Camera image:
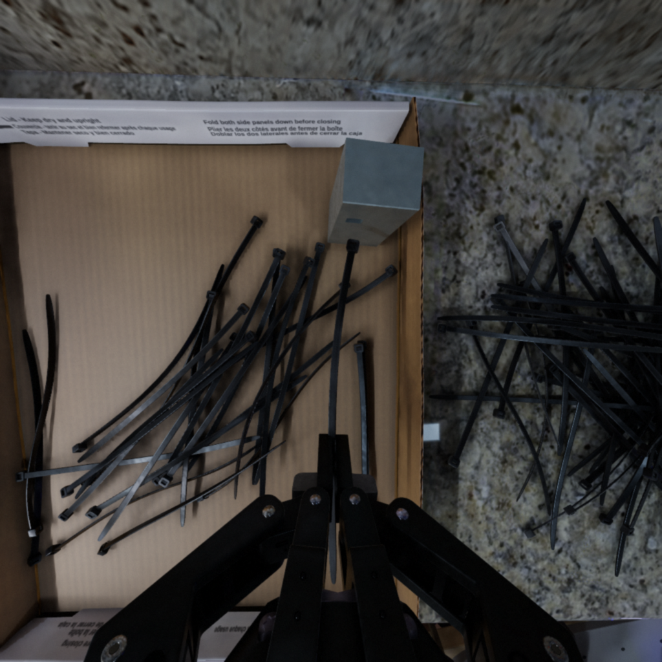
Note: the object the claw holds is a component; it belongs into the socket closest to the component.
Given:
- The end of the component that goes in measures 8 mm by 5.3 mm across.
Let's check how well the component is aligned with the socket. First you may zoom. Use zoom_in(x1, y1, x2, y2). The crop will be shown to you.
zoom_in(300, 200, 400, 300)
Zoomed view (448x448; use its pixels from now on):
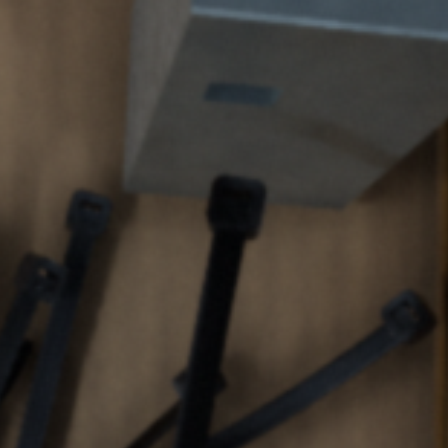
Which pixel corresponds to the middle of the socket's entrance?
(242, 94)
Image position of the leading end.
(239, 179)
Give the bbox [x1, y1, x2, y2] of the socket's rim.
[201, 81, 284, 106]
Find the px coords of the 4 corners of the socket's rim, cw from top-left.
(210, 81), (284, 88), (272, 106), (201, 100)
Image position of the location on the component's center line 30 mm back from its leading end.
(228, 396)
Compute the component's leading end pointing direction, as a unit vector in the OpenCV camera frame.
[0.06, -1.00, 0.05]
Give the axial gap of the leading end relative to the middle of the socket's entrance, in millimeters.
11 mm
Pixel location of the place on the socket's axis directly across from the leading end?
(237, 179)
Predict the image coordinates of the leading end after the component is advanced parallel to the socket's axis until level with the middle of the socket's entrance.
(244, 94)
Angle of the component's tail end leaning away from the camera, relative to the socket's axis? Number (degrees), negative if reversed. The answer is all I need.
-7
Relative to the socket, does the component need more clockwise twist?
Yes.
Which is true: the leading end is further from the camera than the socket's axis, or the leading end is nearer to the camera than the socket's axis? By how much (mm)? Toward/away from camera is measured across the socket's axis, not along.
0 mm
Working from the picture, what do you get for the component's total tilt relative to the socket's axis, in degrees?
7°
